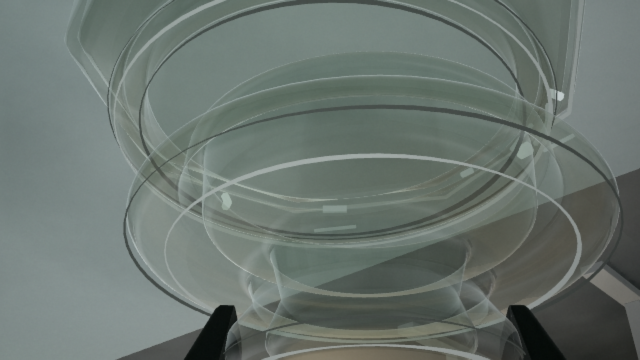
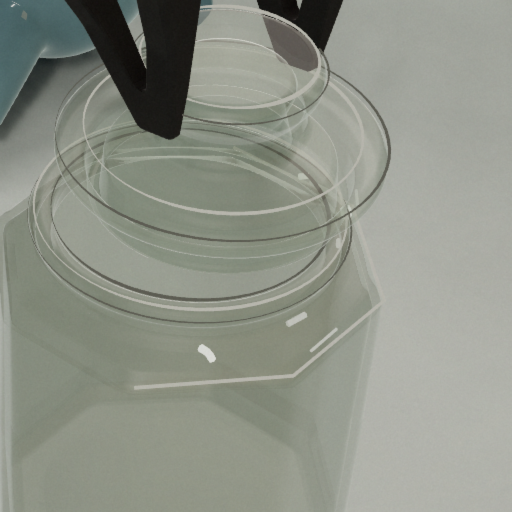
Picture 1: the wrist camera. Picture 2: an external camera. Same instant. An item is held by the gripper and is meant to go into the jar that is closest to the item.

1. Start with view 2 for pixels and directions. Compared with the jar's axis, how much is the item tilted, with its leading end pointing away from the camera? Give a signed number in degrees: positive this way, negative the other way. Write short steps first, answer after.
If it were straight, the item would be seen about 53° from end-on
It's seen about 52° from end-on
Its tail end leans 53 - 52 = 1° closer to the camera, so its leading end points farther from the camera
Answer: 1
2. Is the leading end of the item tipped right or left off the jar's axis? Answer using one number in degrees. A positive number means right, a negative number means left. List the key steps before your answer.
Leading end at (217, 192)
30 mm back along its center line: (225, 109)
If it were straight, that would be at (225, 108)
The difference has a component of 0.0 px left
At about 3.52 px/mm, that's 0.0 / 3.52 = 0.0 mm
Its tail end leans asin(0.0 / 30) = 0° that way
Answer: 0
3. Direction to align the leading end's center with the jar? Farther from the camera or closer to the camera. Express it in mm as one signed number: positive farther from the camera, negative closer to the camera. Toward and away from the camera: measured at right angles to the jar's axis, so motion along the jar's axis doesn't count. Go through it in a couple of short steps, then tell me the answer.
View 2: leading end at (217, 192), jar at (189, 208)
View 1: leading end at (366, 169), jar at (329, 144)
Let g be the gap along the axis, d the offset away from view 2's camera, and s the offset to the right in view 2
s ≈ 7.8 mm
In view 2 it looks 5.5 mm out along the axis: 0.79 g + 0.61 d - 0.01 s = 5.5
In view 1 it looks 5.6 mm out along the axis: 0.8 g - 0.42 d + 0.42 s = 5.6
Solving: g = 4.6 mm, d = 3.2 mm
Answer: -3.2
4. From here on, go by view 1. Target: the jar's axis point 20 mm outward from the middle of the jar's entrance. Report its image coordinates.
(330, 223)
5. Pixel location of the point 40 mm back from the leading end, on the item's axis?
(370, 347)
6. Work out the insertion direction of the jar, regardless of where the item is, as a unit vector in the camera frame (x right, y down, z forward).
[0.00, -0.83, 0.55]
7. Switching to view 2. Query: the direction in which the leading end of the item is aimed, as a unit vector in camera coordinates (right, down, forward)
[-0.09, 0.76, 0.64]
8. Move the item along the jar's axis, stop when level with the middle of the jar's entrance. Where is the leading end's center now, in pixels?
(216, 204)
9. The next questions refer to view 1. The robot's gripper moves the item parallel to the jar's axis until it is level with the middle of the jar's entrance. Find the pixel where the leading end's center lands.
(365, 152)
